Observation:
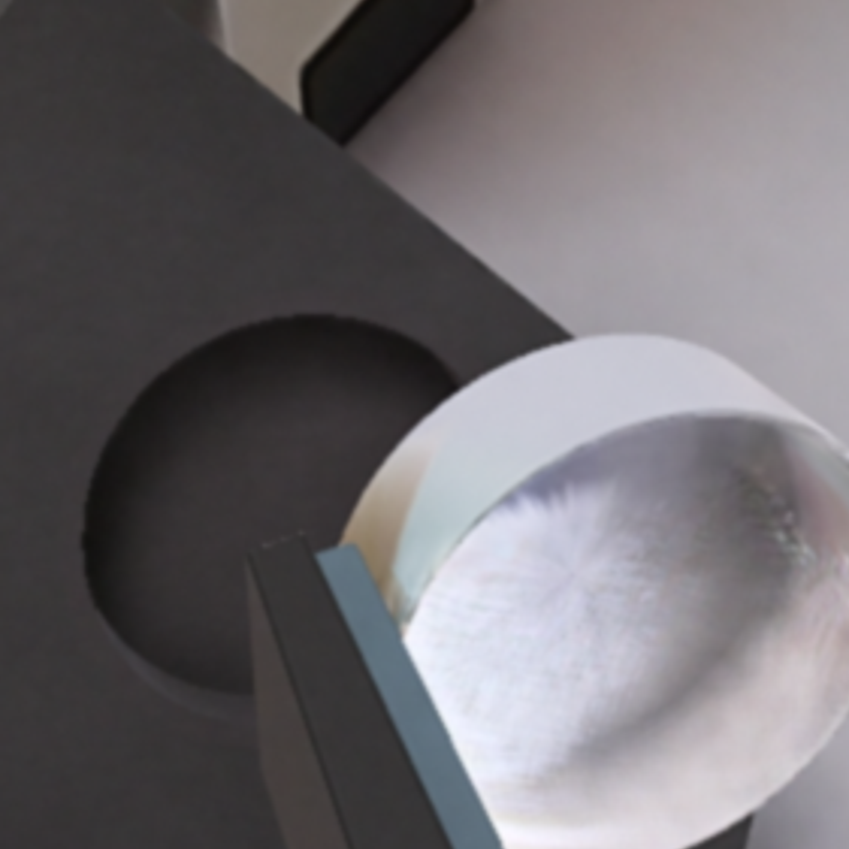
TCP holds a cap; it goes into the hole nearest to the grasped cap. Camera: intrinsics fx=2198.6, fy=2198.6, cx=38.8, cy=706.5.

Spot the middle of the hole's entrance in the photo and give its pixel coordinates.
(297, 529)
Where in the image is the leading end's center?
(563, 562)
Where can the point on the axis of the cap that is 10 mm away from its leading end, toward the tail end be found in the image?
(621, 631)
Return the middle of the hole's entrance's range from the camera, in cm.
20.6 cm
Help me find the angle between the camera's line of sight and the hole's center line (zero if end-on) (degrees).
23.2
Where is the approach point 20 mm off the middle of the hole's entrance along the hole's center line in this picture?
(352, 604)
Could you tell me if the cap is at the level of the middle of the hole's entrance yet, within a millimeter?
No
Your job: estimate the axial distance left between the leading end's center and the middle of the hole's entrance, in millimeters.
38.1
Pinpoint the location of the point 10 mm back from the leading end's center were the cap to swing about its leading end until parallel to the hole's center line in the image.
(611, 608)
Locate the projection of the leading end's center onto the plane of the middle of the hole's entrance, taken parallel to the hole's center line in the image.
(420, 425)
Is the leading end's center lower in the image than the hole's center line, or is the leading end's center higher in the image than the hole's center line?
Higher
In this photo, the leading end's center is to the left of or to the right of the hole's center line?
Right
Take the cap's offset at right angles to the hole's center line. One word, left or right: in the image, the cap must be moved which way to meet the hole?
left
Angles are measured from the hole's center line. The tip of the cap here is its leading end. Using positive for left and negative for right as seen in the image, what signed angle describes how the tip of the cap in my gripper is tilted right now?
6.2°
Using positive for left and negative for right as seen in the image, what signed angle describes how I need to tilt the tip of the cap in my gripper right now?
-6.2°
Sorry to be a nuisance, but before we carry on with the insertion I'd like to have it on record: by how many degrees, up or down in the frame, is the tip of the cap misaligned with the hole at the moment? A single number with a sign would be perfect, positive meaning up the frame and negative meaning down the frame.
+11.2°
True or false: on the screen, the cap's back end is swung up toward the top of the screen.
False
